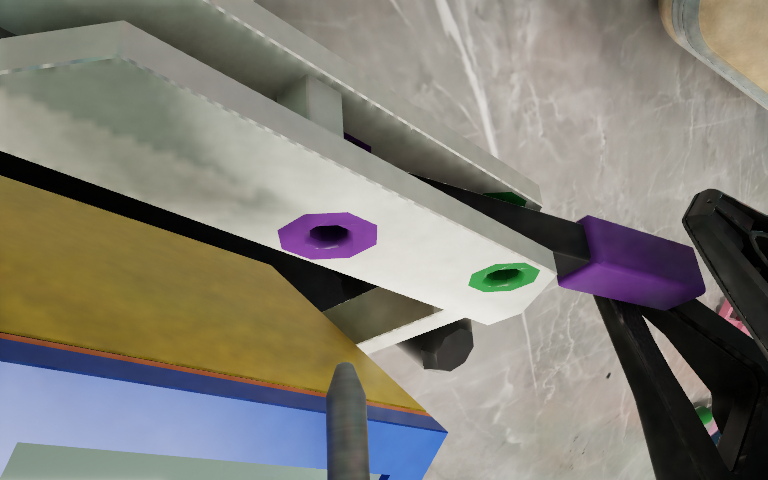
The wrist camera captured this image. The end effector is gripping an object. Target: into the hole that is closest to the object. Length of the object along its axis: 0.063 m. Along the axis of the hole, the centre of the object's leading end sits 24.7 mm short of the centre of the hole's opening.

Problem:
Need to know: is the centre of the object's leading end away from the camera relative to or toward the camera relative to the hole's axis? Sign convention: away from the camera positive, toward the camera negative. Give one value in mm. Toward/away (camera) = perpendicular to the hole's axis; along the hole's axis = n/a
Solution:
-6

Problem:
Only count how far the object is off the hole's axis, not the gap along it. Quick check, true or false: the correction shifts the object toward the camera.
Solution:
False

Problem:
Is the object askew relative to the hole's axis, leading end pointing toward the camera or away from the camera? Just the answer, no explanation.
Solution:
toward

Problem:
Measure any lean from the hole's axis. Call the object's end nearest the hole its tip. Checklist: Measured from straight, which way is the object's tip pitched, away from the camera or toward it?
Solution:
The tip is pitched 4° toward the camera.

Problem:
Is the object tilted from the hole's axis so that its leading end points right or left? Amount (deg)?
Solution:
right, 1°

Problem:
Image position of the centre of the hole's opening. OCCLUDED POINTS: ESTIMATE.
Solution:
(328, 237)

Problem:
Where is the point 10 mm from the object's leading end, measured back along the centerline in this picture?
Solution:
(347, 431)

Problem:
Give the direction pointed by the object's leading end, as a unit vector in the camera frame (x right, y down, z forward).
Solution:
[-0.06, -0.91, 0.40]

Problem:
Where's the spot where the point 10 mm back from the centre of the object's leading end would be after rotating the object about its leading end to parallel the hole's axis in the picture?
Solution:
(347, 430)

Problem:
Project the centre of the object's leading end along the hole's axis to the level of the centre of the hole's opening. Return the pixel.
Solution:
(338, 220)
